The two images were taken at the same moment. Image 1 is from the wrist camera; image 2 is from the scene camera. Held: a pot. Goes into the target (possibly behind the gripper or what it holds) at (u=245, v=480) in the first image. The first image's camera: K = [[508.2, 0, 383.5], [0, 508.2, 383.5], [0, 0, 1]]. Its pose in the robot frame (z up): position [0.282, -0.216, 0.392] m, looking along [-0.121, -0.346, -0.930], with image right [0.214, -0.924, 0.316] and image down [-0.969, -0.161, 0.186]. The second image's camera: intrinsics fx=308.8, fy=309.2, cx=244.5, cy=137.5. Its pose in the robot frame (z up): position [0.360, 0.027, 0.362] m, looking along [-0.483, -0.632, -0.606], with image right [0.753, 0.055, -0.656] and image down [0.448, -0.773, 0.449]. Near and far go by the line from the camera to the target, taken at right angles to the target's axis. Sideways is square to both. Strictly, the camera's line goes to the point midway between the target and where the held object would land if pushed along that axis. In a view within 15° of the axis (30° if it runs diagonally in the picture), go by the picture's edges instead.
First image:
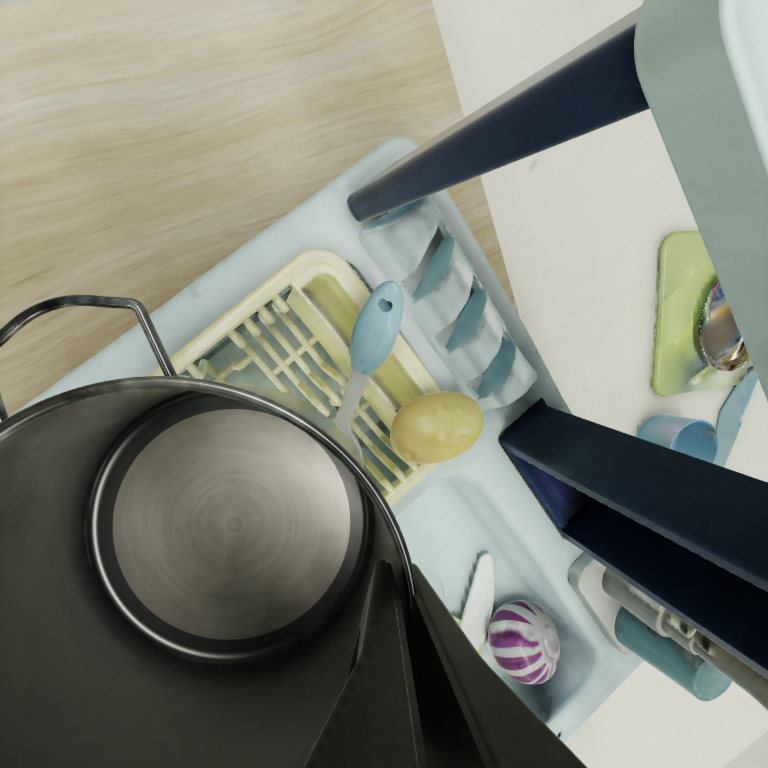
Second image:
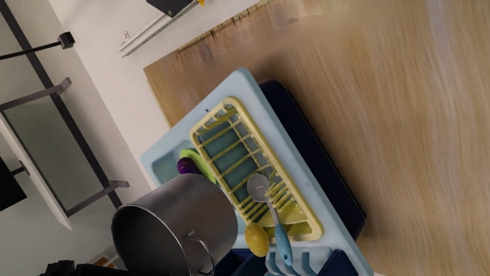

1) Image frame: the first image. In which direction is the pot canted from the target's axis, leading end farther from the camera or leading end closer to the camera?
farther

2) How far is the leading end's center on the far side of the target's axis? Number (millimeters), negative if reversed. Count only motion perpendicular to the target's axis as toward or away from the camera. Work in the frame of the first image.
-17

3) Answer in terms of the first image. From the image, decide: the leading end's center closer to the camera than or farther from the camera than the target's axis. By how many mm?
17 mm closer

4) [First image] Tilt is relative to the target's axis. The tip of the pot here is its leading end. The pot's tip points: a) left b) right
b
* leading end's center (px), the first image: [234, 524]
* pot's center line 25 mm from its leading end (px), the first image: [217, 550]
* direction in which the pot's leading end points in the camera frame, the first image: [-0.10, -0.01, 0.99]
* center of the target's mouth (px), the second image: [242, 173]
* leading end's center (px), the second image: [202, 213]
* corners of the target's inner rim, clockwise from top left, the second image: [189, 135], [230, 100], [309, 220], [251, 229]
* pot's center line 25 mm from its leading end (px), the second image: [186, 225]
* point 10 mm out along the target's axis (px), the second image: [237, 177]
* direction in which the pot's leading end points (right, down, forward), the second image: [0.52, -0.30, 0.80]
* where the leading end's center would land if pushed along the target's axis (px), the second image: [252, 172]
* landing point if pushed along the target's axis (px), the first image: [227, 448]
